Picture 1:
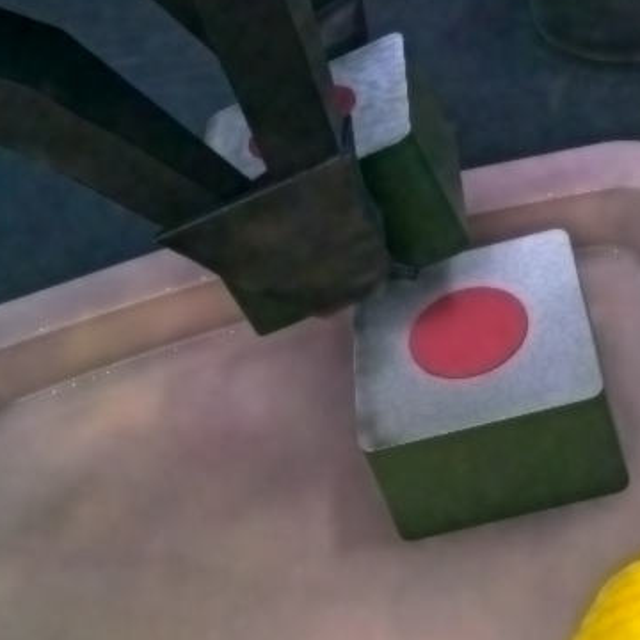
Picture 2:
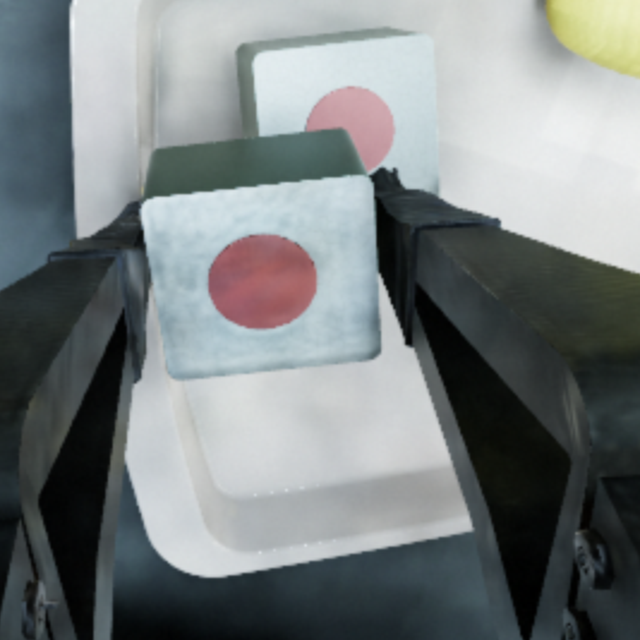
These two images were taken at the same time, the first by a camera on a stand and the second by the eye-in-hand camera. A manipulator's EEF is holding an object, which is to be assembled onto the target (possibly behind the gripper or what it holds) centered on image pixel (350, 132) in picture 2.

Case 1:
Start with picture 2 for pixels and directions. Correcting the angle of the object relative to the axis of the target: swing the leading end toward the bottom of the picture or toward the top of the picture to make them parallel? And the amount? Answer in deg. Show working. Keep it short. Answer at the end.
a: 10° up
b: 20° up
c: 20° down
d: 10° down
Leading end at (257, 222)
20 mm back along its center line: (265, 278)
If it were straight, that would be at (279, 258)
The difference has a component of 20.0 px toward the bottom of the picture
At about 5.63 px/mm, that's 20.0 / 5.63 = 3.6 mm
Its rear end leans asin(3.6 / 20) = 10° that way, so its leading end points toward the top of the picture
Answer: d
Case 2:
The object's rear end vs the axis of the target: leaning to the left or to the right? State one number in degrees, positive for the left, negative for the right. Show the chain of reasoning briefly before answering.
Leading end at (257, 222)
20 mm back along its center line: (265, 278)
If it were straight, that would be at (279, 258)
The difference has a component of 13.8 px to the left
At about 5.84 px/mm, that's 13.8 / 5.84 = 2.4 mm
Its rear end leans asin(2.4 / 20) = 7° that way, so its leading end points to the right
Answer: 7
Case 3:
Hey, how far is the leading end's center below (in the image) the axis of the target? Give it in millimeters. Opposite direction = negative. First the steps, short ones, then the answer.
Leading end at (257, 222), target at (350, 132)
Gap along the axis ≈ 6.0 mm
Pushed straight on, it lands at (252, 213)
Its miss has a component of 77.1 px toward the bottom of the picture
Scale that way ≈ 4.87 px/mm
Offset = 77.1 / 4.87 = 15.8 mm
Answer: 15.8
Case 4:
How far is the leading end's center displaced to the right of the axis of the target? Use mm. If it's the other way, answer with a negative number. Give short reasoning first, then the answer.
Leading end at (257, 222), target at (350, 132)
Gap along the axis ≈ 6.0 mm
Pushed straight on, it lands at (252, 213)
Its miss has a component of 96.9 px to the left
Scale that way ≈ 4.9 px/mm
Offset = 96.9 / 4.9 = 19.8 mm
Answer: -19.8
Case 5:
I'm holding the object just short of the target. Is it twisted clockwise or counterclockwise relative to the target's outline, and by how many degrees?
Counterclockwise, 2 degrees.
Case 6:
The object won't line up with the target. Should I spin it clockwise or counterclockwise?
Spin it 2° clockwise.
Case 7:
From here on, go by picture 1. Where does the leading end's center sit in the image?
(363, 232)
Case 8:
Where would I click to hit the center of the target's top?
(467, 329)
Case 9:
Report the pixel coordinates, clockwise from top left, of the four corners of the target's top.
(349, 276), (566, 221), (605, 391), (354, 452)
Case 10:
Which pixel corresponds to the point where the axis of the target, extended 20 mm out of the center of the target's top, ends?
(432, 231)
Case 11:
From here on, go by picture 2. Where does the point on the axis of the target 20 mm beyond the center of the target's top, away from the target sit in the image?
(384, 154)
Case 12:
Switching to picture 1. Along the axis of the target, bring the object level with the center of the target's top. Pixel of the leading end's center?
(373, 259)
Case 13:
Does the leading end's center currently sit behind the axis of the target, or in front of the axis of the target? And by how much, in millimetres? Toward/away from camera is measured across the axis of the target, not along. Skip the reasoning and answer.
Behind, 23.3 mm
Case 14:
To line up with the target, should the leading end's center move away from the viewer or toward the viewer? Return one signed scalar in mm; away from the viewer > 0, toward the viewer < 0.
-23.3
